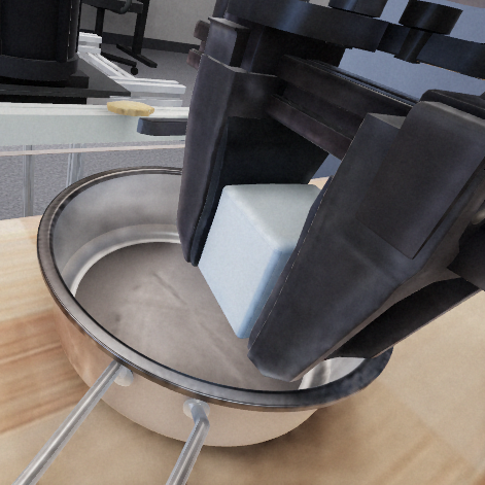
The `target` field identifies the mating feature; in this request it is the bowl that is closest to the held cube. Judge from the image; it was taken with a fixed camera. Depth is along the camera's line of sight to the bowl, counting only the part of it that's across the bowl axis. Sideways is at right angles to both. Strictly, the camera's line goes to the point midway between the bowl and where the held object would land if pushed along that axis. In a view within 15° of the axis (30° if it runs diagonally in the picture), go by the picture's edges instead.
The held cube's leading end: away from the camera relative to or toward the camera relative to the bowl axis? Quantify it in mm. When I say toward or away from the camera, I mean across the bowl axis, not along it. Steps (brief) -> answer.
Leading end at [261, 294], bowl at [216, 244]
Gap along the axis ≈ 2.1 mm
Pushed straight in, it lands at [258, 300]
Its miss has a component of 34.6 px toward the camera
Scale that way ≈ 2.25 px/mm
Offset = 34.6 / 2.25 = 15.4 mm
Answer: Toward, 15.4 mm
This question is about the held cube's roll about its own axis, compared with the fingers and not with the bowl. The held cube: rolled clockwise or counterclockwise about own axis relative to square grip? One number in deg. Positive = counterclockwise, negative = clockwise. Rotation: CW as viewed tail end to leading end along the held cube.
-5
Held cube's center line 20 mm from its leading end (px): [294, 223]
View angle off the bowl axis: 57 degrees
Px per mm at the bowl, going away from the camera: 2.0
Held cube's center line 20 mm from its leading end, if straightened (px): [297, 223]
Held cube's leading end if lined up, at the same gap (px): [219, 238]
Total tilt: 2 degrees
